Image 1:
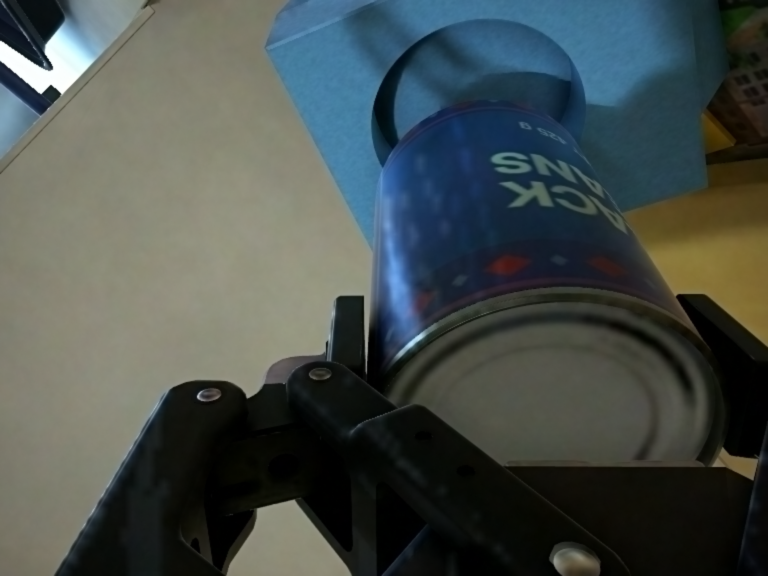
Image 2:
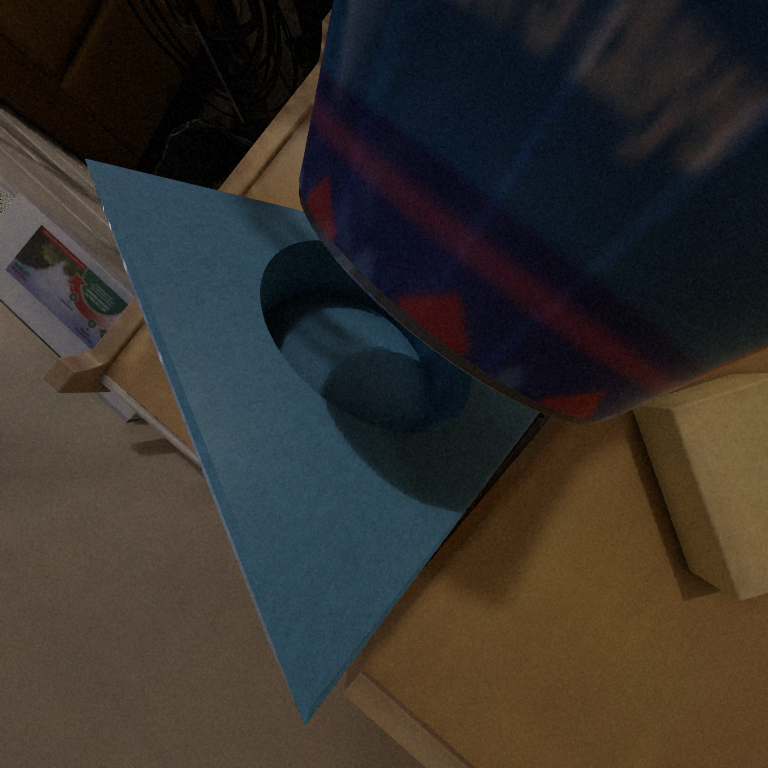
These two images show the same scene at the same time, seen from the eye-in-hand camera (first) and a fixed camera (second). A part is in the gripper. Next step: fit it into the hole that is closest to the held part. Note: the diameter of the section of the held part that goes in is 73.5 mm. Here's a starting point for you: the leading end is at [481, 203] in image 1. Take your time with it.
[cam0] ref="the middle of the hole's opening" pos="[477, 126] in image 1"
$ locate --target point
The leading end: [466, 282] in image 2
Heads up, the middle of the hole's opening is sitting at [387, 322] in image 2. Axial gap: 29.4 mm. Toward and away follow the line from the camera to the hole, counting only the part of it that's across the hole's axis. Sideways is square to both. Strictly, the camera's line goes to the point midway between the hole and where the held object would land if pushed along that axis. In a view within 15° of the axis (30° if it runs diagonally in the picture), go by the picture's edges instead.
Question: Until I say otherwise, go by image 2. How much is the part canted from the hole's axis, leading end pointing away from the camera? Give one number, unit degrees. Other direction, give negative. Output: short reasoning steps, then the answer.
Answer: If it were straight, the part would be seen about 73° from end-on
It's seen about 78° from end-on
Its back end leans 78 - 73 = 5° farther from the camera, so its leading end points closer to the camera
Answer: -5
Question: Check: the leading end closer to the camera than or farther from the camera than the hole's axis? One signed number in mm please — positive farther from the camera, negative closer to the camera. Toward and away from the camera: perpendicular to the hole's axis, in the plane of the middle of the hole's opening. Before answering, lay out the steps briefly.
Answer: Image 2: leading end at [466, 282], hole at [387, 322]
Image 1: leading end at [481, 203], hole at [477, 126]
Let g be the gap along the axis, d the offset away from image 2's camera, and s the offset to the right in image 2
s ≈ 9.1 mm
In image 2 it looks 18.0 mm out along the axis: 0.82 g + 0.57 d - 0.04 s = 18.0
In image 1 it looks -3.9 mm across the axis (right is positive): 0.85 d + 0.52 s = -3.9
Solving: g = 29.5 mm, d = -10.2 mm
Answer: -10.2
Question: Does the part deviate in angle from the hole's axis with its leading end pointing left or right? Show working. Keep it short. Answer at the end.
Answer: Leading end at [466, 282]
30 mm back along its center line: [612, 95]
If it were straight, that would be at [636, 103]
The difference has a component of 22.0 px left
At about 7.34 px/mm, that's 22.0 / 7.34 = 3.0 mm
Its back end leans asin(3.0 / 30) = 6° that way, so its leading end points right
Answer: Right
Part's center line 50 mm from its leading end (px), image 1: [501, 280]
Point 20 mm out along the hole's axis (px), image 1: [483, 154]
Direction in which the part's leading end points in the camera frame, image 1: [0.01, -0.55, 0.84]
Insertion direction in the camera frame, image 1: [0.01, -0.66, 0.75]
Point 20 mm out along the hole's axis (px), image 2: [424, 275]
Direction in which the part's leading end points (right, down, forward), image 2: [-0.46, 0.60, 0.66]
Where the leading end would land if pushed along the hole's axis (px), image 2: [396, 355]
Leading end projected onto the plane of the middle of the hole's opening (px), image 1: [473, 159]
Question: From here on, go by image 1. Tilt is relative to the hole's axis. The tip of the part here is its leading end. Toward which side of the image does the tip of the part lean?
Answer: Left
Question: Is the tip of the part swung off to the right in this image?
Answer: No.
